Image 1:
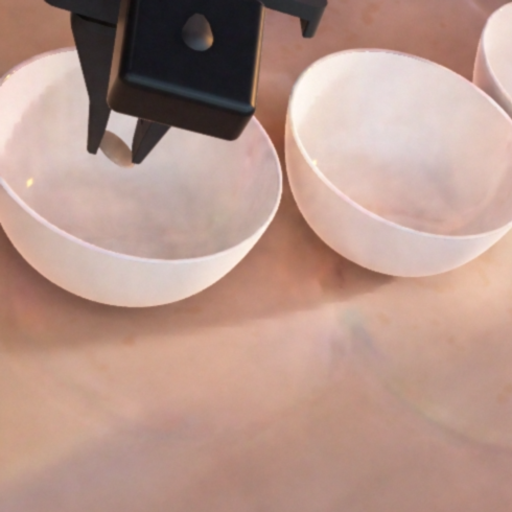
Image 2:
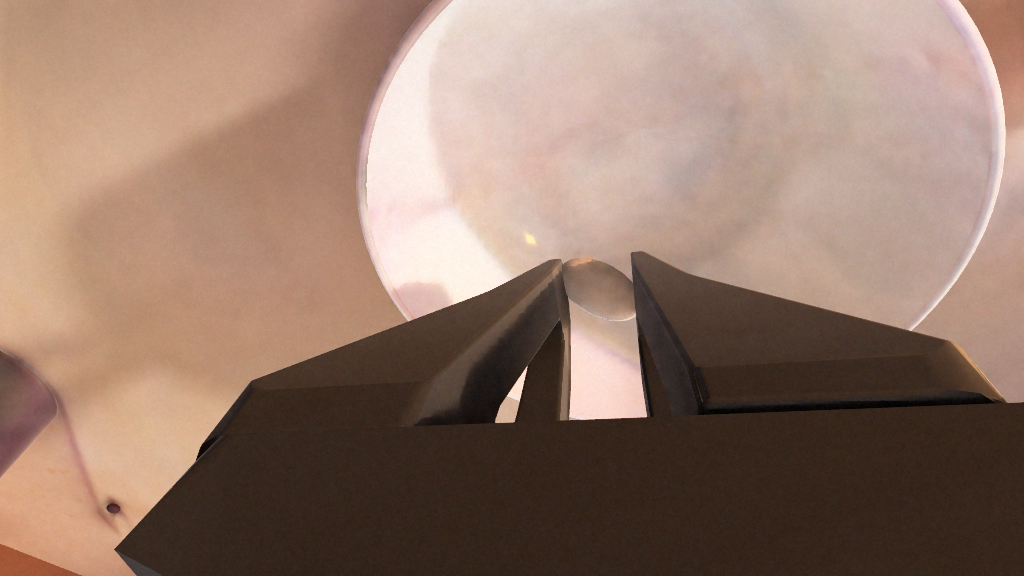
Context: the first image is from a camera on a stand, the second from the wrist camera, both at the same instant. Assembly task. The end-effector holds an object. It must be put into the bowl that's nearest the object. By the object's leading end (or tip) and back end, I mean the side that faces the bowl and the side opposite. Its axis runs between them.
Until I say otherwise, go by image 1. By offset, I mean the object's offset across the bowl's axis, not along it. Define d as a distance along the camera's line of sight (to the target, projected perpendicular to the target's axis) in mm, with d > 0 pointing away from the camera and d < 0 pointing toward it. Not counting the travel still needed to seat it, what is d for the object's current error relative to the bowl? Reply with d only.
-8
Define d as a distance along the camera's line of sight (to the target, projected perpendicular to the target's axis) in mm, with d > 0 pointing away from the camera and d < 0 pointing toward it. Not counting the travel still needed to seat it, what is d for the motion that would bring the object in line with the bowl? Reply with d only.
8
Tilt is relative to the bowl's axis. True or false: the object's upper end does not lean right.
false
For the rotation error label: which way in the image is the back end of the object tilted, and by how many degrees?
Right, 7°
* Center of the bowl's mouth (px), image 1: [138, 149]
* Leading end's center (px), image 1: [114, 151]
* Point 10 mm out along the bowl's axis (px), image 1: [143, 132]
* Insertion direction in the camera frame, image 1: [-0.40, 0.58, 0.71]
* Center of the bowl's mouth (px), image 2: [646, 246]
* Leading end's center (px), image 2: [600, 287]
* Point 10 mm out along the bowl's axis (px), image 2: [647, 278]
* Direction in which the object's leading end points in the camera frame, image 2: [0.03, -0.63, 0.78]
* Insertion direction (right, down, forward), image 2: [0.14, -0.65, 0.75]
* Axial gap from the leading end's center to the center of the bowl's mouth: 3 mm
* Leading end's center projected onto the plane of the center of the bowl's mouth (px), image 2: [600, 277]
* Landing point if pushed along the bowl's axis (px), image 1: [112, 157]
